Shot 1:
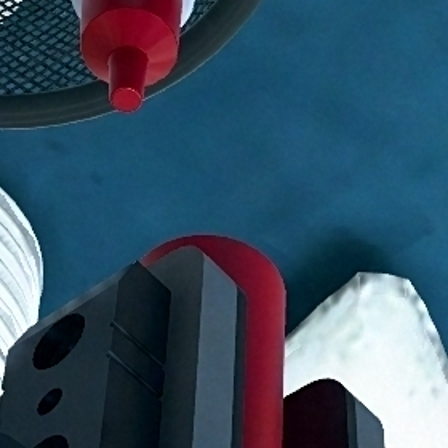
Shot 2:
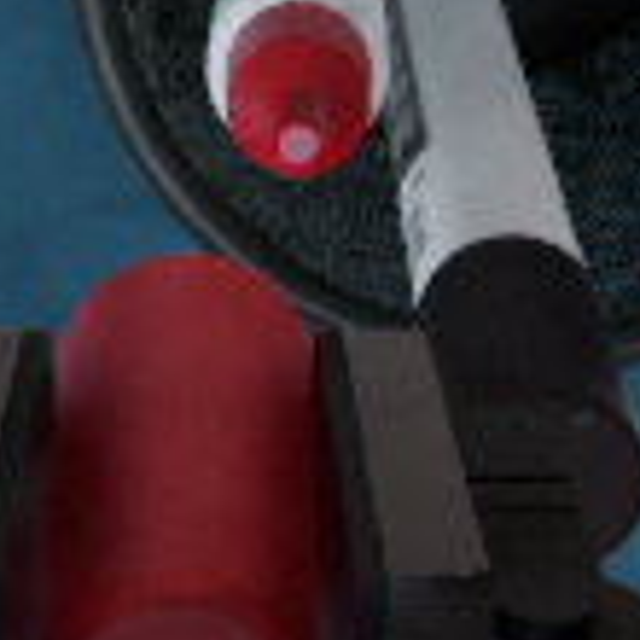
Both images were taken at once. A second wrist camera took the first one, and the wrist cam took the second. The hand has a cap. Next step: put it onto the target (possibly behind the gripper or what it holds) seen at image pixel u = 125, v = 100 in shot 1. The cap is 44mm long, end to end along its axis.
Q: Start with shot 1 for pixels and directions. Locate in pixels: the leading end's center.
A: (205, 295)

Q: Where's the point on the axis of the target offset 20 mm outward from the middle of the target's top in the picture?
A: (115, 201)

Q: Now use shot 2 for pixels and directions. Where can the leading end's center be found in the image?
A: (184, 372)

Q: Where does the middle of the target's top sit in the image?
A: (299, 144)

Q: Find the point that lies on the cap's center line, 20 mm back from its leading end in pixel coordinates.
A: (182, 503)

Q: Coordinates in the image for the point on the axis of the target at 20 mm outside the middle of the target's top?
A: (309, 223)

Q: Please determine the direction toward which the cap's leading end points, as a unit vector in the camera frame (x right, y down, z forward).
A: [-0.04, -0.26, 0.97]

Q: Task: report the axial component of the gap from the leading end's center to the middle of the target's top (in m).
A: 0.0330

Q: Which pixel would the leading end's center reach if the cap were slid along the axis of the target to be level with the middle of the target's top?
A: (187, 220)

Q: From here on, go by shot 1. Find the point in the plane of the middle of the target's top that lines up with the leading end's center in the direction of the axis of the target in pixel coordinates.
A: (213, 121)

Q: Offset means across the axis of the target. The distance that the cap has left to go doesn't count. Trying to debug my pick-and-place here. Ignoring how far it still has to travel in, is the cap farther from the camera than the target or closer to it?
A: Farther

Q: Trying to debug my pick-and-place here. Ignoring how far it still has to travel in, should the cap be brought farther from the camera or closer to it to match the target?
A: Closer

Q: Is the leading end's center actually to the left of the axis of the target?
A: no

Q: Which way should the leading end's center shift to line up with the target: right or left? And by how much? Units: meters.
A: 0.0108 m left

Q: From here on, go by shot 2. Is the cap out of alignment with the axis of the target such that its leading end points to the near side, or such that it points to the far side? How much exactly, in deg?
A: 1 degree to the near side

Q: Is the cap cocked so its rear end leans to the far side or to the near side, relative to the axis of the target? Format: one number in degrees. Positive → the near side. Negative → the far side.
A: -1
